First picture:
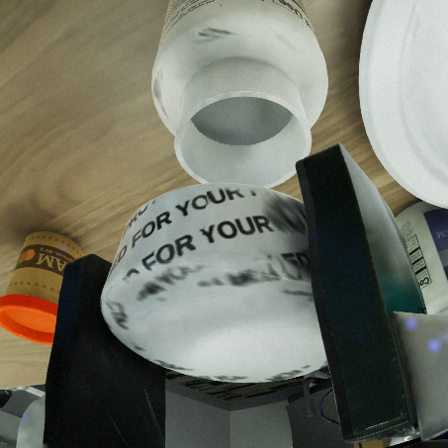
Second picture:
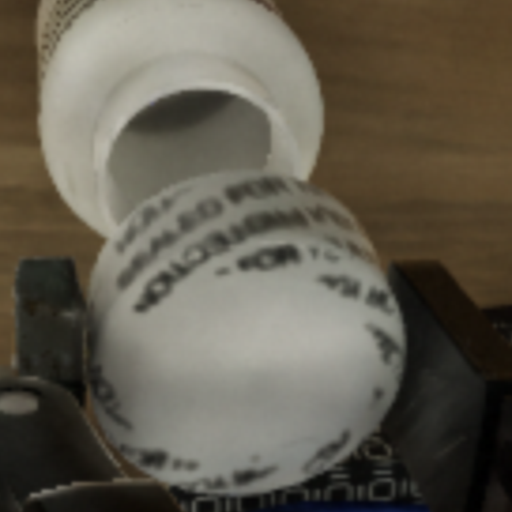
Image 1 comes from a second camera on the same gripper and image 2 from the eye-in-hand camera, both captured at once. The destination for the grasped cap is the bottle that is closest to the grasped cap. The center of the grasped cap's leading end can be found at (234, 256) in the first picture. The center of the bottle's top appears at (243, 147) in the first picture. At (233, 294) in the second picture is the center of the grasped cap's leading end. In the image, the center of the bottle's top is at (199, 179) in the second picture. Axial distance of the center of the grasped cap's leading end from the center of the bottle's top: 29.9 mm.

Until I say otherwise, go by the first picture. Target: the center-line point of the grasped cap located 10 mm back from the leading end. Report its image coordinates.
(230, 303)

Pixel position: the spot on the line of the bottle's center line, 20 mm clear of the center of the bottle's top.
(247, 218)

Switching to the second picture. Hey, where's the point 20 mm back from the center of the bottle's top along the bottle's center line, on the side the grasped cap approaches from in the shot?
(217, 238)

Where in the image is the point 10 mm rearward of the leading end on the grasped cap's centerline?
(246, 342)

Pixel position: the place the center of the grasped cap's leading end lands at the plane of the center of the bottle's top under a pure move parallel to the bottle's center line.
(204, 198)

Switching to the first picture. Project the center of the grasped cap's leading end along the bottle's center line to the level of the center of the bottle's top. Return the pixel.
(231, 141)

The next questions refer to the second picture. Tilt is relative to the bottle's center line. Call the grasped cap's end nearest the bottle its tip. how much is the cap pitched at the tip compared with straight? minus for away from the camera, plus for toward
+7°

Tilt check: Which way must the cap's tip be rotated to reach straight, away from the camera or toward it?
The tip must be rotated 7° away from the camera.

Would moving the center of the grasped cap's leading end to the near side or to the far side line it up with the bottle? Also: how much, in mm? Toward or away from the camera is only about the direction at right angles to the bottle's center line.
3 mm to the near side

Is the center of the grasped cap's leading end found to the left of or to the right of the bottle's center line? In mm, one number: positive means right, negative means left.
0

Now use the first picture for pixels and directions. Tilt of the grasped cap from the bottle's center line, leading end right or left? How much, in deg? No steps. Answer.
5° right

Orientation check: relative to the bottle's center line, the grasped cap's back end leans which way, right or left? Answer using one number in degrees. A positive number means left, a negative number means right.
5
